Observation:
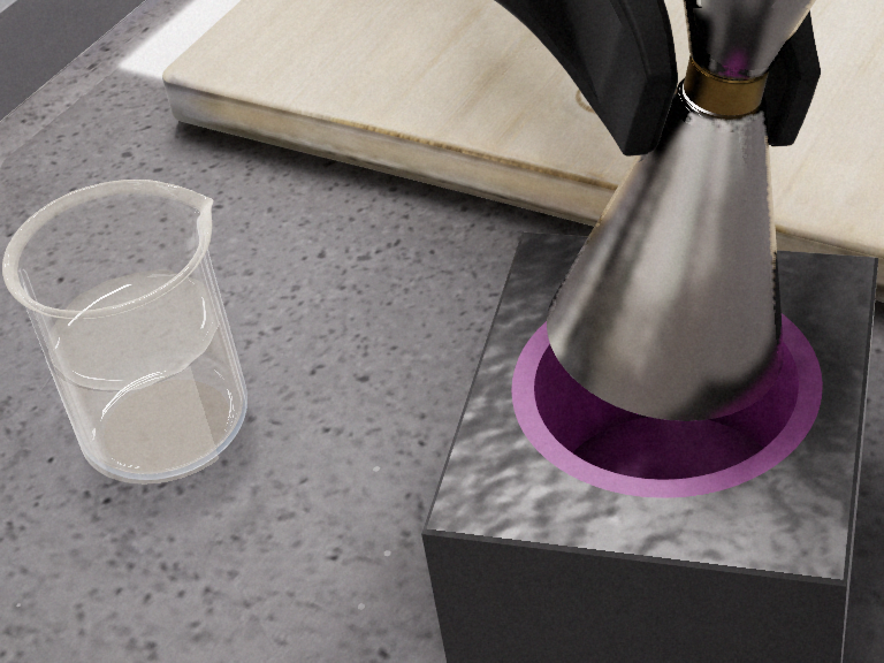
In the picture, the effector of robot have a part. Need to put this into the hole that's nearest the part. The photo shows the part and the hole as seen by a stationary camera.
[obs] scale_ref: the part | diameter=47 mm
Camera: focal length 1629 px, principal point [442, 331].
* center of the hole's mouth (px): [664, 381]
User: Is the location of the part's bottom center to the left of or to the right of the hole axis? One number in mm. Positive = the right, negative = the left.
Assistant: 0.3
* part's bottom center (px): [664, 335]
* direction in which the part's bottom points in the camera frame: [-0.08, 0.72, 0.69]
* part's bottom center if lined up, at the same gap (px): [663, 355]
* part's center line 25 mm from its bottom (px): [687, 238]
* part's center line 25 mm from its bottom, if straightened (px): [661, 238]
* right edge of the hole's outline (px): [798, 377]
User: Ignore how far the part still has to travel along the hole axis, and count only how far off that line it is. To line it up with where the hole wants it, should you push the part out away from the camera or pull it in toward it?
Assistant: Pull in
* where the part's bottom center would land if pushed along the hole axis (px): [665, 360]
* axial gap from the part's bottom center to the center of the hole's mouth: 7.1 mm
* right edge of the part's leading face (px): [782, 347]
